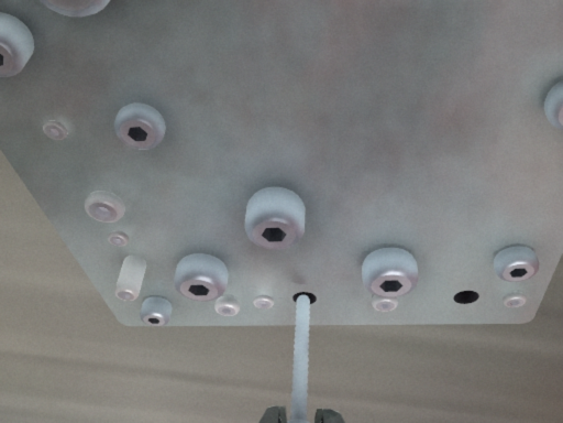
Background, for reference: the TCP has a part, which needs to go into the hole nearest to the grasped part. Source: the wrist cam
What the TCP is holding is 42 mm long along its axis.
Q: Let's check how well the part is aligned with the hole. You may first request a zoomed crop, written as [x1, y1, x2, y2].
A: [180, 203, 400, 423]
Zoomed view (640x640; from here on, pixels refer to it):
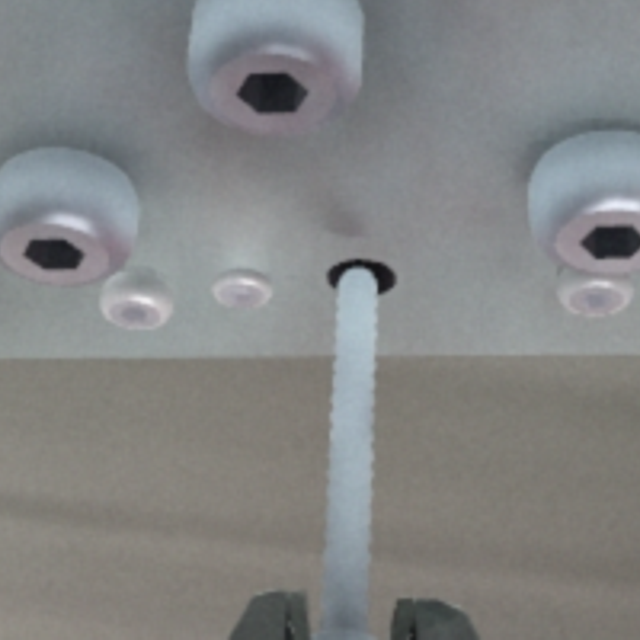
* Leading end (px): [358, 280]
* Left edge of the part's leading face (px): [338, 279]
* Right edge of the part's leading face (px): [378, 281]
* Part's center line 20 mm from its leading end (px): [350, 460]
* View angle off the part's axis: 40 deg
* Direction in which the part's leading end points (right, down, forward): [0.06, -0.51, 0.86]
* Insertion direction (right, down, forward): [0.06, -0.75, 0.66]
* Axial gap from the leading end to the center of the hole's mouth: 5 mm
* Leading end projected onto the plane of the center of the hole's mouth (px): [359, 229]
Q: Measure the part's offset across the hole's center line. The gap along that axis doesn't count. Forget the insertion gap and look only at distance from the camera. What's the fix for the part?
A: Move it away from the camera.
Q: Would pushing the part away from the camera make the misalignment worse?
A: No
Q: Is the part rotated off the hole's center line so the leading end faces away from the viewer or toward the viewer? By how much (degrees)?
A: 18 deg away
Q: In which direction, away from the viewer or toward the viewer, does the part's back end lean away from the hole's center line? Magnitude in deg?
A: 18 deg toward
